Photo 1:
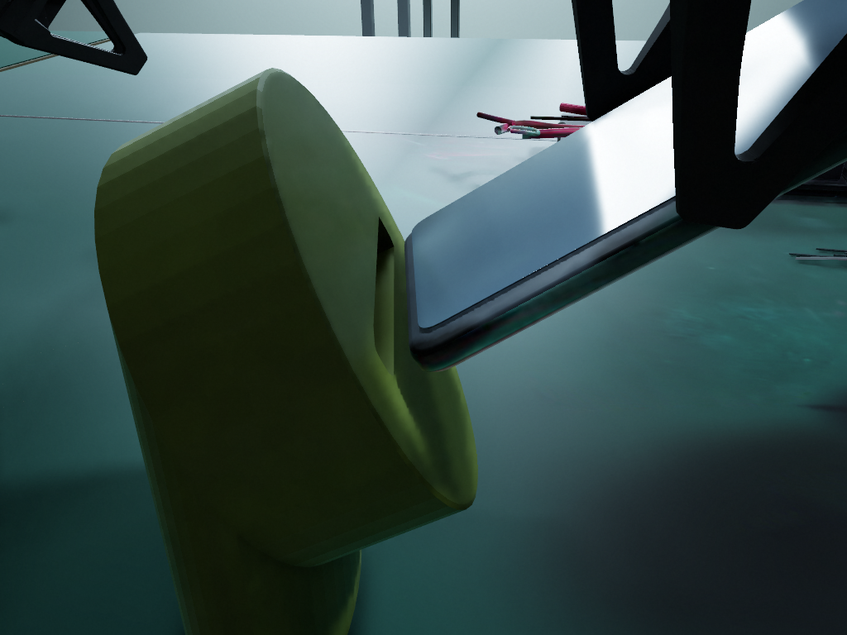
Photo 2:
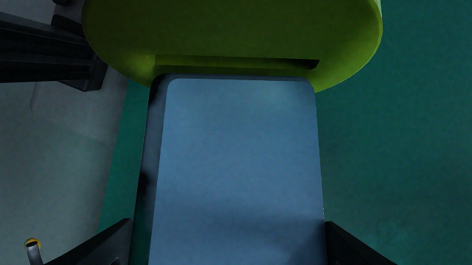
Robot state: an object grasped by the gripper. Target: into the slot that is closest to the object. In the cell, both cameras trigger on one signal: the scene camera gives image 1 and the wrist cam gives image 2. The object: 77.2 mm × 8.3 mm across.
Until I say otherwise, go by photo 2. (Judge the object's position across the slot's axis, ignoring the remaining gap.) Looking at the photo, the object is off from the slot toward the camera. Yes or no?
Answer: No

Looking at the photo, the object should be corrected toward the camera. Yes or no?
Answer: Yes

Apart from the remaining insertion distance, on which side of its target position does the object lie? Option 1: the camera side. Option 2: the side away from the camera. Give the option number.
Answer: 2

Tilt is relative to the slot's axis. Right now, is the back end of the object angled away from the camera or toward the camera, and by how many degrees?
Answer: Toward the camera, 5.3 degrees

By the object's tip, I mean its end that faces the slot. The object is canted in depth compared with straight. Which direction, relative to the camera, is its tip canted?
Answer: Away from the camera
